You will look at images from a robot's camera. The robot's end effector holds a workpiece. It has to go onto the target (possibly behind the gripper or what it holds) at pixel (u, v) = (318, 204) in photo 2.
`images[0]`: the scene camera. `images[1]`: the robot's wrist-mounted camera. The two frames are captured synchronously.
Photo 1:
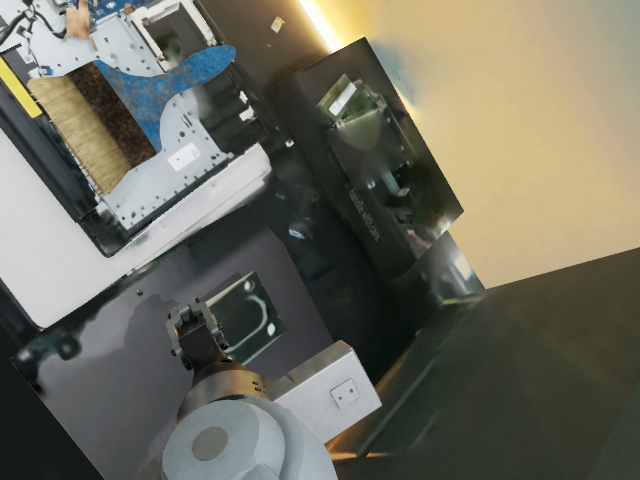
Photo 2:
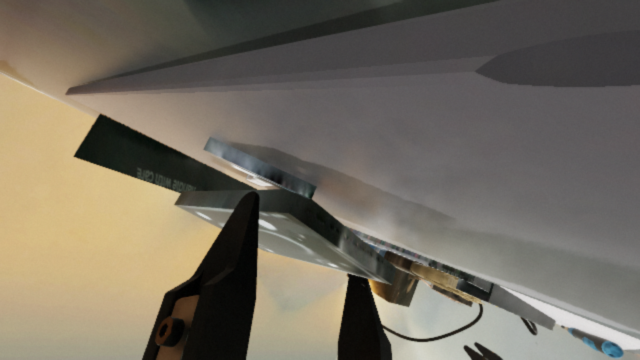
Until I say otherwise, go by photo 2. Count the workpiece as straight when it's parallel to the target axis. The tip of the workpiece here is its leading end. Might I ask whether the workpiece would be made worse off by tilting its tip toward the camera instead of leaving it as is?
No
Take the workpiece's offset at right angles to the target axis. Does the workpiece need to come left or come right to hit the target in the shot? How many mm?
Right, 14 mm
